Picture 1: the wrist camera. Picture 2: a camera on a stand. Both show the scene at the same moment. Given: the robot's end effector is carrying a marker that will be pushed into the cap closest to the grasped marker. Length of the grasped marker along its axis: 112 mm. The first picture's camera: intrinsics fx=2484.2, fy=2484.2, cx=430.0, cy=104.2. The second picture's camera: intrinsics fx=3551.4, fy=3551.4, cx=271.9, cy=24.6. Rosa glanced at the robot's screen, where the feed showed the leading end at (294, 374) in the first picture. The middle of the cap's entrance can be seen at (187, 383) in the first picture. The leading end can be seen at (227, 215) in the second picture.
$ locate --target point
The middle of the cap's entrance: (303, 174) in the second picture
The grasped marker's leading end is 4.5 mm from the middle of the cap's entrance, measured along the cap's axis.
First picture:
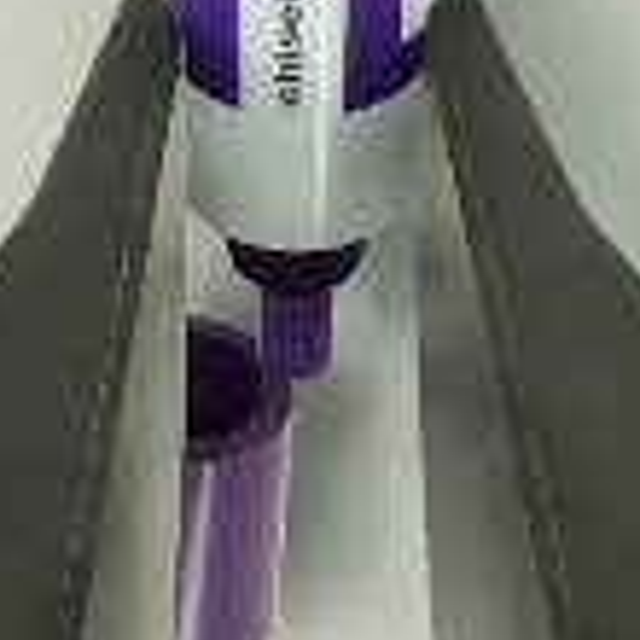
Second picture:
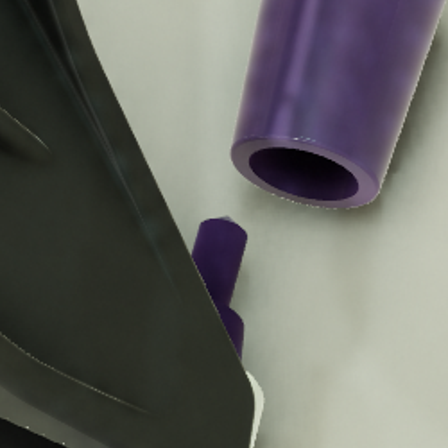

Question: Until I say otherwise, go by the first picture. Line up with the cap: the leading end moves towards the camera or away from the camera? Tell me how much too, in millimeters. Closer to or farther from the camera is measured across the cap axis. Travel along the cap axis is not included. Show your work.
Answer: The first picture: leading end at (294, 374), cap at (187, 383)
The second picture: leading end at (227, 215), cap at (303, 174)
Let g be the gap along the axis, d the offset away from the first picture's camera, and s the offset to the right in the first picture
s ≈ 7.3 mm
In the first picture it looks 1.6 mm out along the axis: 0.73 g + 0.68 d - 0.02 s = 1.6
In the second picture it looks -6.2 mm across the axis (right is positive): 0.81 d - 0.59 s = -6.2
Solving: g = 4.6 mm, d = -2.3 mm
Answer: 2.3 mm away

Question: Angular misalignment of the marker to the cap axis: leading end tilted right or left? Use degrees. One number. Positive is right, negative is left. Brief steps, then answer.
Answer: Leading end at (294, 374)
30 mm back along its center line: (299, 36)
If it were straight, that would be at (355, 22)
The difference has a component of 53.7 px left
At about 16.03 px/mm, that's 53.7 / 16.03 = 3.3 mm
Its rear end leans asin(3.3 / 30) = 6° that way, so its leading end points right
Answer: 6

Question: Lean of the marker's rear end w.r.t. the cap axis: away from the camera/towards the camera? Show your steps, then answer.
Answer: If it were straight, the marker would be seen about 48° from end-on
It's seen about 44° from end-on
Its rear end leans 48 - 44 = 4° towards the camera, so its leading end points away from the camera
Answer: towards

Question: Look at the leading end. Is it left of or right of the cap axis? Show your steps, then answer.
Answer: Leading end at (294, 374), cap at (187, 383)
Gap along the axis ≈ 4.5 mm
Pushed straight in, it lands at (286, 420)
Its miss has a component of 103.5 px right
Scale that way ≈ 14.08 px/mm
Offset = 103.5 / 14.08 = 7.4 mm
Answer: right
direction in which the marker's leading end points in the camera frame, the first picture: [-0.04, 0.77, 0.64]
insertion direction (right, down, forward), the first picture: [-0.16, 0.80, 0.58]
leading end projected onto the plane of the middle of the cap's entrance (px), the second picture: (239, 175)

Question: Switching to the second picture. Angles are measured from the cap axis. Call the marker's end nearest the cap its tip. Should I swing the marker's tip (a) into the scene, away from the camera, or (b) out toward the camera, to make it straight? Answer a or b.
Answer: b

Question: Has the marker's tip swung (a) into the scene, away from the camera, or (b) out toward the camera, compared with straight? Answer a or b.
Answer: a
